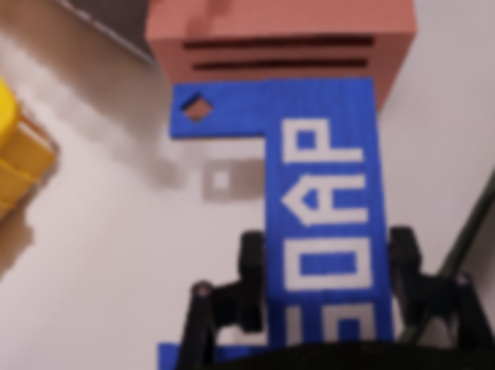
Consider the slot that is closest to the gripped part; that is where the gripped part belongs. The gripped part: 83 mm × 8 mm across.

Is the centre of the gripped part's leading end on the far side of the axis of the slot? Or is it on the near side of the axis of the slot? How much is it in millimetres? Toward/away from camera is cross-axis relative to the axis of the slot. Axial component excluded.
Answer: Hard to tell from this view: somewhere between 3.0 mm to the near side and 7.0 mm to the far side. A closer look or another angle would help.

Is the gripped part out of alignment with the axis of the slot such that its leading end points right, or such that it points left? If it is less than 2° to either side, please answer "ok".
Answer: ok

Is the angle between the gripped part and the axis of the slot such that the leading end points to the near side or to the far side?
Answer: Far side

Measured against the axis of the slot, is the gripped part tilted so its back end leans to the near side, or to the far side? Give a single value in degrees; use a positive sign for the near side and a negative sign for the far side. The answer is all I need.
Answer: 6.8

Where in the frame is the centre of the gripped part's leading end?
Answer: [272, 83]

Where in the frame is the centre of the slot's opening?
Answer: [278, 42]

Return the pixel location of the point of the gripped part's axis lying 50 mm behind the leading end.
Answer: [272, 198]

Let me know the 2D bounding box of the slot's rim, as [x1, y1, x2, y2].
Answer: [181, 36, 376, 50]

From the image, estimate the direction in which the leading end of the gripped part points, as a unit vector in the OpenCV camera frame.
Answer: [-0.04, -0.92, 0.39]

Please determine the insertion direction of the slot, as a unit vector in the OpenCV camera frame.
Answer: [-0.05, -0.96, 0.28]

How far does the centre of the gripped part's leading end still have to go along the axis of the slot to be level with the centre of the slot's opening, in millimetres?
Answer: 20.1 mm

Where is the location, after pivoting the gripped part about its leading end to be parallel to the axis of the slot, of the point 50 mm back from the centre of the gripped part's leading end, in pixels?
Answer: [274, 202]
